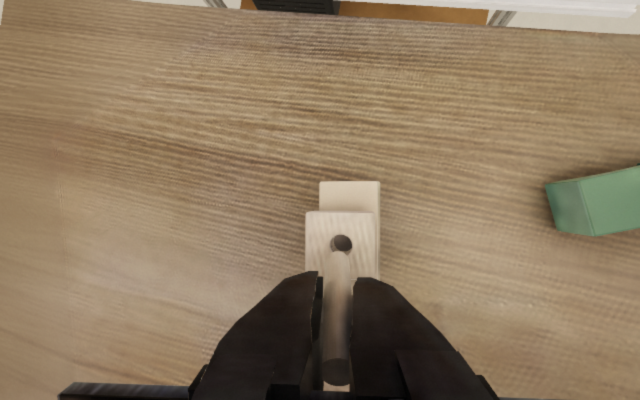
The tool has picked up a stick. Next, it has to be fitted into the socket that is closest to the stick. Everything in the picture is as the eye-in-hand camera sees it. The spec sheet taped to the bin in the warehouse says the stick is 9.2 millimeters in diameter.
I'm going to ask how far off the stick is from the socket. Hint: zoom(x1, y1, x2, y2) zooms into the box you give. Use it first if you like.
zoom(260, 190, 390, 320)
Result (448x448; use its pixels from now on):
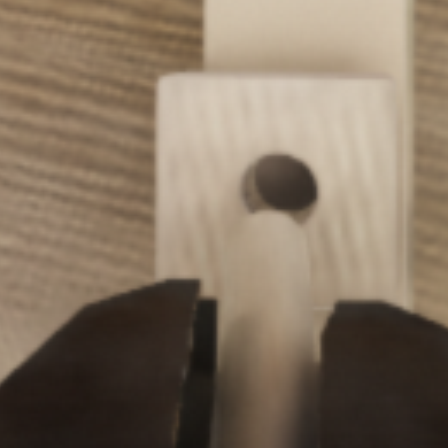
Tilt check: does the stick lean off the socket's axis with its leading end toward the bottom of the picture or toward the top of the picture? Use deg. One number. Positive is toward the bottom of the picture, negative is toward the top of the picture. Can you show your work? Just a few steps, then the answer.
Leading end at [267, 244]
20 mm back along its center line: [267, 360]
If it were straight, that would be at [243, 289]
The difference has a component of 74.3 px toward the bottom of the picture
At about 10.57 px/mm, that's 74.3 / 10.57 = 7.0 mm
Its tail end leans asin(7.0 / 20) = 20° that way, so its leading end points toward the top of the picture
Answer: -20
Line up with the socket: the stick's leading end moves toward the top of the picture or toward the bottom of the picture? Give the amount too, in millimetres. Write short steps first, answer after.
Leading end at [267, 244], socket at [278, 192]
Gap along the axis ≈ 9.8 mm
Pushed straight in, it lands at [276, 227]
Its miss has a component of 35.7 px toward the bottom of the picture
Scale that way ≈ 8.02 px/mm
Offset = 35.7 / 8.02 = 4.5 mm
Answer: 4.5 mm up
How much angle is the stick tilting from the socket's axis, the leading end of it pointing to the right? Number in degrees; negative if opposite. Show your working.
Leading end at [267, 244]
20 mm back along its center line: [267, 360]
If it were straight, that would be at [243, 289]
The difference has a component of 22.9 px to the right
At about 10.5 px/mm, that's 22.9 / 10.5 = 2.2 mm
Its tail end leans asin(2.2 / 20) = 6° that way, so its leading end points to the left
Answer: -6
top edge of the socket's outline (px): [278, 153]
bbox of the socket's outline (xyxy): [240, 153, 317, 230]
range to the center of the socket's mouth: 12.2 cm
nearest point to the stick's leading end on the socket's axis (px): [269, 205]
